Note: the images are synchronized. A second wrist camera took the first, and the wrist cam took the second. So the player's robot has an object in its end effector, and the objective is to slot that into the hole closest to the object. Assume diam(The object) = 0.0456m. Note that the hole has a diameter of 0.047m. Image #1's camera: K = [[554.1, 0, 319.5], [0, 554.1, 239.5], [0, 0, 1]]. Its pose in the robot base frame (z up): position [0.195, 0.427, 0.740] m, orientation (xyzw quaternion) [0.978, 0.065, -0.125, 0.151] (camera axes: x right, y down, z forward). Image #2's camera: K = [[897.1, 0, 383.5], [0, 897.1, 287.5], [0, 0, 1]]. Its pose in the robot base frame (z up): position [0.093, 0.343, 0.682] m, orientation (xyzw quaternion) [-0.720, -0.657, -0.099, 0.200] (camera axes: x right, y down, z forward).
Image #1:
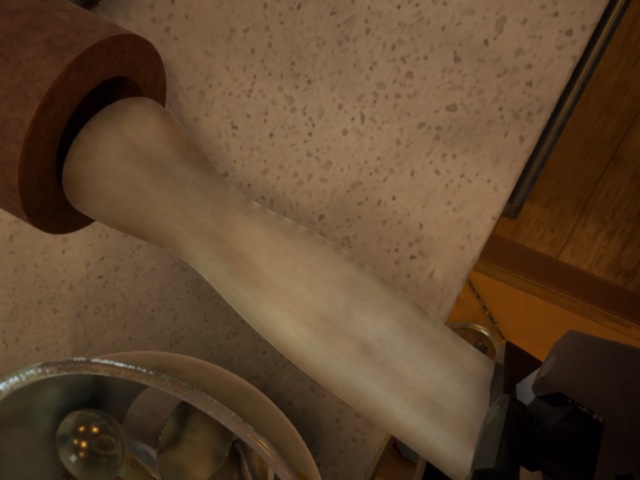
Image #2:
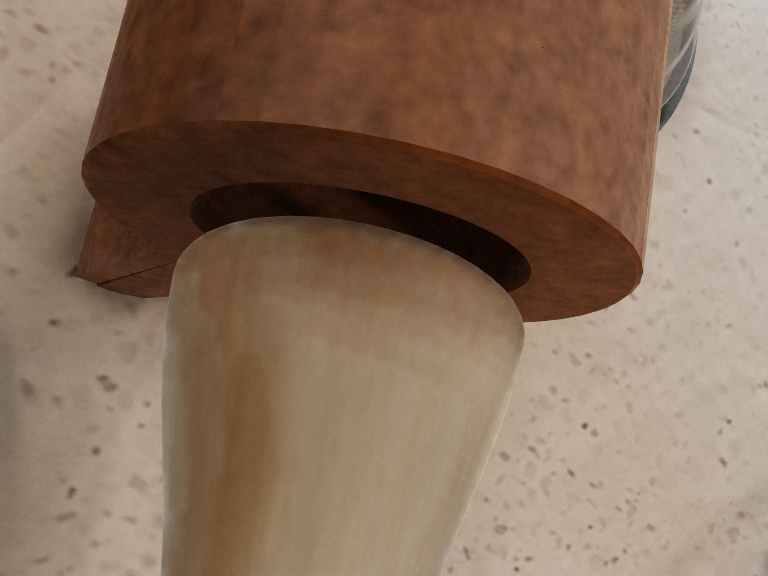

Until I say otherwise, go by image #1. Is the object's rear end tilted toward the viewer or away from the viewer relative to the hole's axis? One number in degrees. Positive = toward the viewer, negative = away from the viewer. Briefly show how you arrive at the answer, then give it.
If it were straight, the object would be seen about 62° from end-on
It's seen about 54° from end-on
Its rear end leans 62 - 54 = 8° toward the viewer, so its leading end points away from the viewer
Answer: 8
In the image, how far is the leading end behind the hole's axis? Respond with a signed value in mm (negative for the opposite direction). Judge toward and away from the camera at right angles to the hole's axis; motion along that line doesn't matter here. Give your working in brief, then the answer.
Image #1: leading end at (114, 153), hole at (104, 139)
Image #2: leading end at (351, 292), hole at (359, 250)
Let g be the gap along the axis, d the offset away from image #1's camera, and s the offset downward in image #1
s ≈ 2.5 mm
In image #1 it looks 4.8 mm out along the axis: 0.87 g + 0.5 d = 4.8
In image #2 it looks 0.0 mm across the axis (right is positive): -0.68 d - 0.73 s = 0.0
Solving: g = 7.1 mm, d = -2.7 mm
Answer: -2.7
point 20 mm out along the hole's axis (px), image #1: (152, 164)
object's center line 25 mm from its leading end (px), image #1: (166, 191)
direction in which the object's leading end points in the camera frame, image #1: [-0.79, -0.56, 0.25]
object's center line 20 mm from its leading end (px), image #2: (322, 438)
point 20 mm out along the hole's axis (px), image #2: (332, 392)
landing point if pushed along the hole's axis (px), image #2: (361, 242)
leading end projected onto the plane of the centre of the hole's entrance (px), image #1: (96, 144)
